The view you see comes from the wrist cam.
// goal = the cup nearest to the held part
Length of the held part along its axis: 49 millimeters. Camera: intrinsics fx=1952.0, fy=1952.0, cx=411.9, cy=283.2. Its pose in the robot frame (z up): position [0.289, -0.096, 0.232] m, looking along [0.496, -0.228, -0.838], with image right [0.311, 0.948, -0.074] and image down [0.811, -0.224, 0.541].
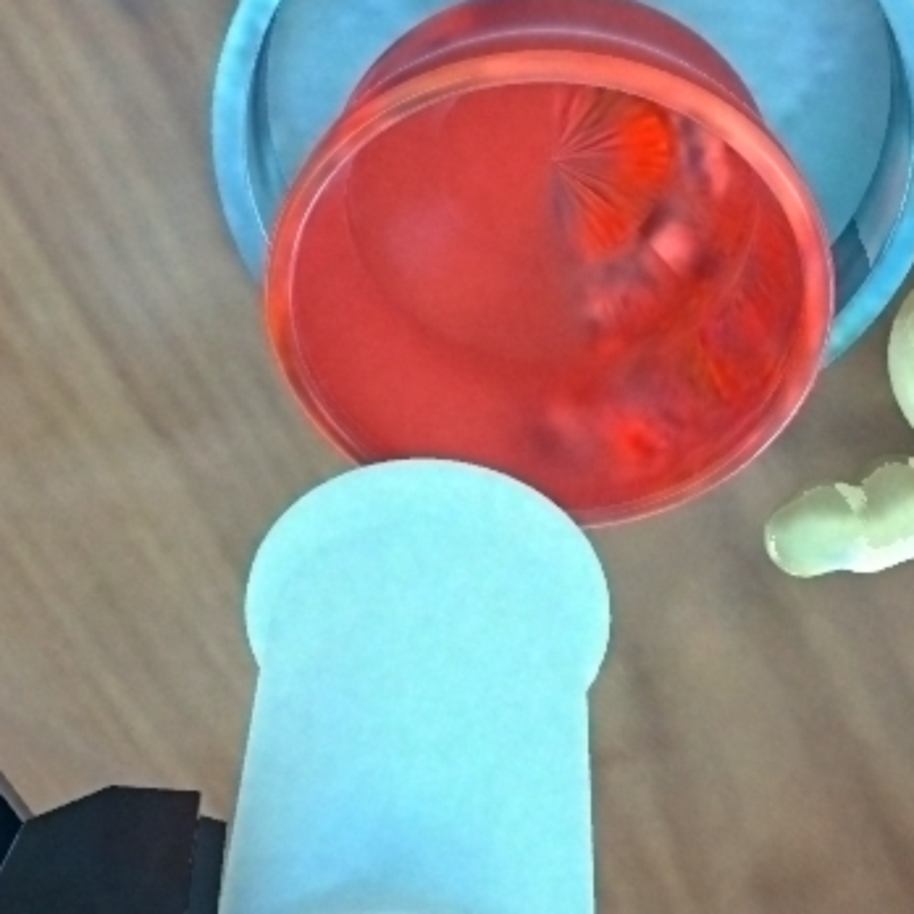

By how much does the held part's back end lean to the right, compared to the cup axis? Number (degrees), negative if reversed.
1.4
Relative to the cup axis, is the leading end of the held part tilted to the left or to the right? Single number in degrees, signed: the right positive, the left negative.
-1.4
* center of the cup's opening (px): (546, 315)
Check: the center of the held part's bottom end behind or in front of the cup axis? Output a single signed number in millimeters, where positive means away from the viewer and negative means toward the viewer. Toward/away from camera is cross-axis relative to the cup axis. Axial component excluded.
18
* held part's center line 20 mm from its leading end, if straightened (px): (409, 793)
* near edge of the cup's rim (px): (565, 84)
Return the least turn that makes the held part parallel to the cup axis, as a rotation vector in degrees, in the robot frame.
[3, 4, 0]
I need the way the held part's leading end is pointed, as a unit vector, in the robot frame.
[0.06, -0.05, -1.00]
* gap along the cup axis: 17 mm
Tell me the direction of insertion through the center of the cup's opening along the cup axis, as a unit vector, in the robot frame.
[0.00, 0.00, -1.00]
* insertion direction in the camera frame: [0.07, -0.54, 0.84]
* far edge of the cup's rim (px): (529, 515)
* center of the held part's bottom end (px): (427, 605)
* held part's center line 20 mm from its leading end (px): (416, 778)
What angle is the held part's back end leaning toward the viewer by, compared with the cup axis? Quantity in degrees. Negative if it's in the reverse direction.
4.3
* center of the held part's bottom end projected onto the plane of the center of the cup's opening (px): (440, 474)
